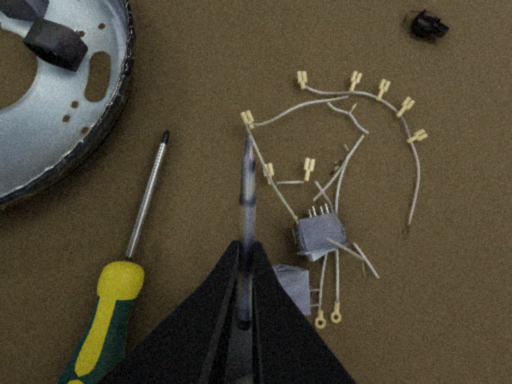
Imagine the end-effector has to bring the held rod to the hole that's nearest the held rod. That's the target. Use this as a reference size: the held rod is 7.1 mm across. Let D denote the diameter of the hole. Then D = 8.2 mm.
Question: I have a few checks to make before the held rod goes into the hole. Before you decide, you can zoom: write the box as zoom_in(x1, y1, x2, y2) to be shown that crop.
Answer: zoom_in(200, 260, 300, 360)
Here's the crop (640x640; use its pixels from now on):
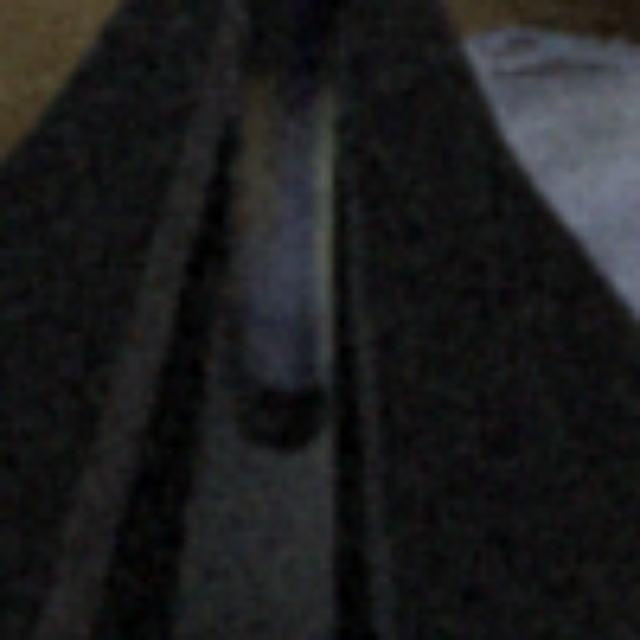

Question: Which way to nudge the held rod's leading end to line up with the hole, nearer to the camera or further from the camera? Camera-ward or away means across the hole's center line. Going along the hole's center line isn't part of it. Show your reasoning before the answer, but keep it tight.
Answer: Leading end at (288, 357), hole at (279, 404)
Gap along the axis ≈ 2.0 mm
Pushed straight in, it lands at (285, 375)
Its miss has a component of 29.8 px further from the camera
Scale that way ≈ 10.87 px/mm
Offset = 29.8 / 10.87 = 2.7 mm
Final answer: nearer

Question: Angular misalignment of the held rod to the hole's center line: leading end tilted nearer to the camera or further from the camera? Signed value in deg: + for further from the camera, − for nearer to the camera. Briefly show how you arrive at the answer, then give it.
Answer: Leading end at (288, 357)
30 mm back along its center line: (294, 74)
If it were straight, that would be at (336, 70)
The difference has a component of 9.7 px nearer to the camera
At about 9.38 px/mm, that's 9.7 / 9.38 = 1.0 mm
Its rear end leans asin(1.0 / 30) = 2° that way, so its leading end points further from the camera
Final answer: 2

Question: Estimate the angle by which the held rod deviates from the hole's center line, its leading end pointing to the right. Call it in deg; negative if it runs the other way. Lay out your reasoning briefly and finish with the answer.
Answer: Leading end at (288, 357)
30 mm back along its center line: (294, 74)
If it were straight, that would be at (336, 70)
The difference has a component of 41.1 px to the left
At about 13.54 px/mm, that's 41.1 / 13.54 = 3.0 mm
Its rear end leans asin(3.0 / 30) = 6° that way, so its leading end points to the right
Final answer: 6

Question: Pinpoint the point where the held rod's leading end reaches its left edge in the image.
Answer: (244, 352)

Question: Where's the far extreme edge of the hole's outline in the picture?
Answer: (286, 360)

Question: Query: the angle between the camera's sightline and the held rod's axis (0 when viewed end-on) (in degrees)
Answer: 38

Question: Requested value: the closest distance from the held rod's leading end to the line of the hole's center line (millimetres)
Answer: 2.7
